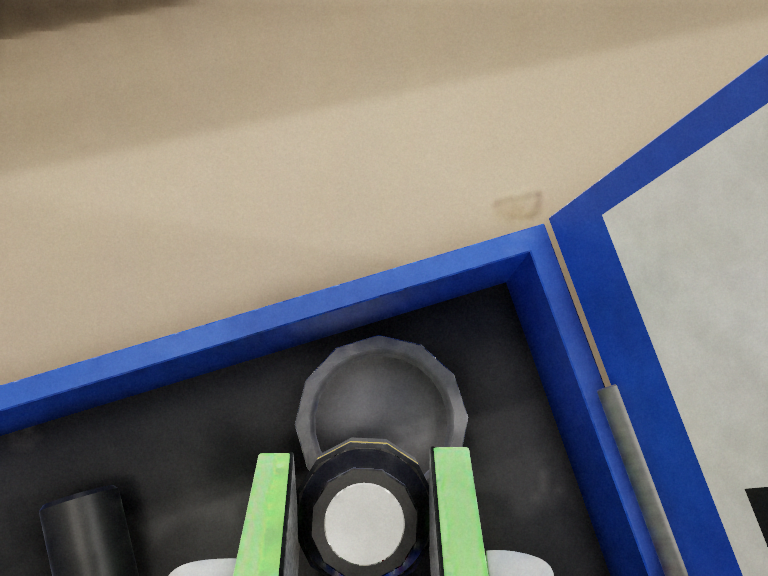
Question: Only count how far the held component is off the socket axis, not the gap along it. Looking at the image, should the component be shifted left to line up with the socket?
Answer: No

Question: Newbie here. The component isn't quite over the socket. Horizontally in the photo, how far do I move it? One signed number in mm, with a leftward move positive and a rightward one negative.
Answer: -3.5 mm

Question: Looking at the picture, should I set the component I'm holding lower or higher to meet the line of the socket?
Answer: higher

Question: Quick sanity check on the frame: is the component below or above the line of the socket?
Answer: Below

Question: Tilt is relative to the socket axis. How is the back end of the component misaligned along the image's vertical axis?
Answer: Tilted down
